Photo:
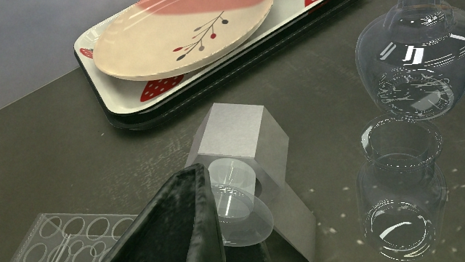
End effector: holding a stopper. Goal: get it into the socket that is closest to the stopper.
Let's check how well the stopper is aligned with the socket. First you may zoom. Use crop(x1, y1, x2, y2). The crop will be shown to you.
crop(180, 110, 320, 250)
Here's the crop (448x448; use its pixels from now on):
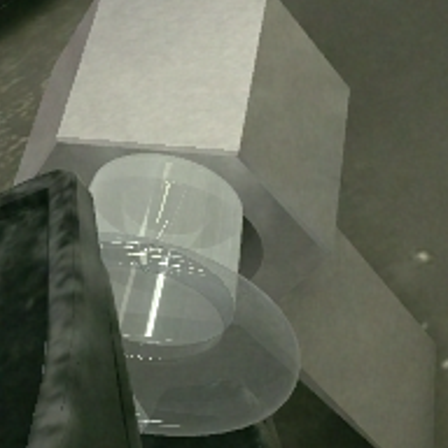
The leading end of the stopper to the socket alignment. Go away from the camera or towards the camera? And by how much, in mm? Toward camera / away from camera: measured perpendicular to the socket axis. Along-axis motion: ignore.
10.1 mm away
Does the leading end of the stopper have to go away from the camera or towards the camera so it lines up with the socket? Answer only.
Away
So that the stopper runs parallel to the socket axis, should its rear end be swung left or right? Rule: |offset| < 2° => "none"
none
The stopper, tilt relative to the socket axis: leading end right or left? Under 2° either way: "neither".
neither
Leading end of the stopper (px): [166, 203]
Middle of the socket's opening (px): [161, 240]
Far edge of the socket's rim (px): [149, 293]
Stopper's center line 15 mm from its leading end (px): [141, 302]
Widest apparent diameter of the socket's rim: 205 px
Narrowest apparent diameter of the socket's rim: 114 px
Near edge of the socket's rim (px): [174, 181]
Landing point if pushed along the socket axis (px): [167, 197]
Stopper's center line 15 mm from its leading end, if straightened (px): [143, 304]
